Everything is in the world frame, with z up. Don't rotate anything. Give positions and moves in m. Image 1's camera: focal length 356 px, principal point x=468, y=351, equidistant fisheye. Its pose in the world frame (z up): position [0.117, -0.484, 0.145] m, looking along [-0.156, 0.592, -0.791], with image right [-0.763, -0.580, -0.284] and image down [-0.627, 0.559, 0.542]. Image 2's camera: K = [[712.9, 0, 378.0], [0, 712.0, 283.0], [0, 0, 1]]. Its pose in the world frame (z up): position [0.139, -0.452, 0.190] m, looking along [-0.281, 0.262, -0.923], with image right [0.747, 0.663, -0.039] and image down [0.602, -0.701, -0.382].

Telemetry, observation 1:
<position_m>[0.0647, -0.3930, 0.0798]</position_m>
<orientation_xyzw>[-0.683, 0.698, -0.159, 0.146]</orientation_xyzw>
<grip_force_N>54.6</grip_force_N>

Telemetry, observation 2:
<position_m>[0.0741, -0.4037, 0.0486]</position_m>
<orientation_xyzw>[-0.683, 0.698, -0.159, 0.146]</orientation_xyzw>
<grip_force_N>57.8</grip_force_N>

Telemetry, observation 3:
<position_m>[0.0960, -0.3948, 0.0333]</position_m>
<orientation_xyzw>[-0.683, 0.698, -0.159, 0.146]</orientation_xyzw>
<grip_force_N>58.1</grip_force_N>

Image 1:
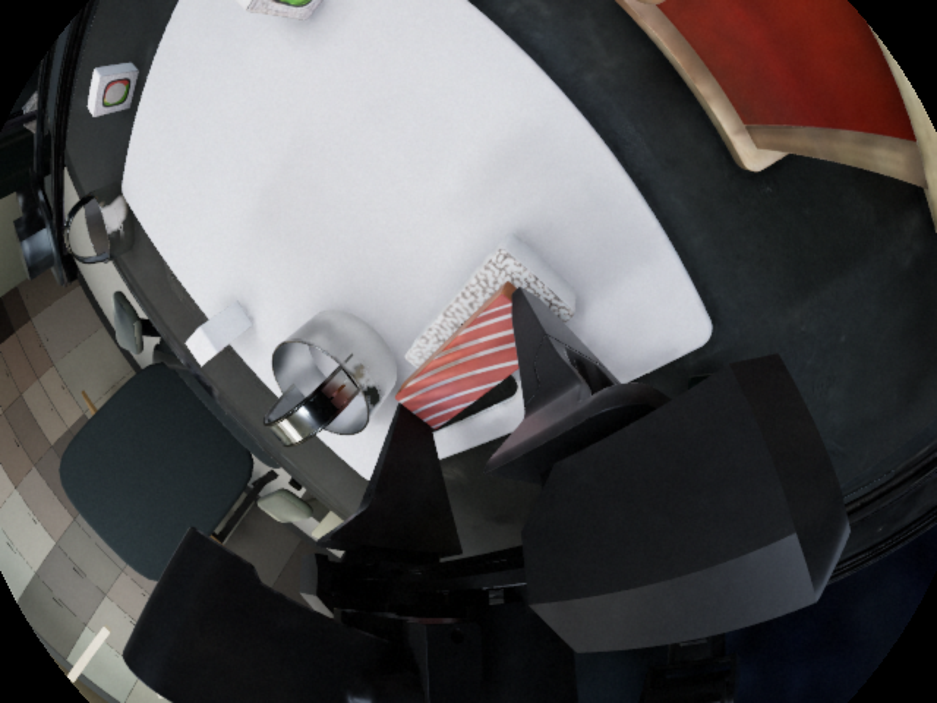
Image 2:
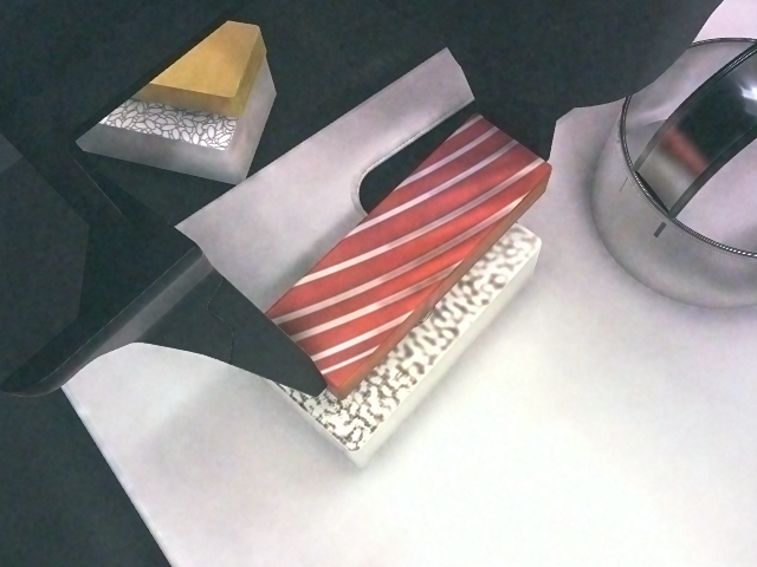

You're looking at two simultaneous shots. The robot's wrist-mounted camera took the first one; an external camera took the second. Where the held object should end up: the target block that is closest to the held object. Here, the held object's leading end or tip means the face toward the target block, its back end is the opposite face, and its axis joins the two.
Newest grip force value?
58.1 N

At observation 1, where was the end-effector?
[0.0647, -0.3930, 0.0798]

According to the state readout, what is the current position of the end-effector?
[0.0960, -0.3948, 0.0333]
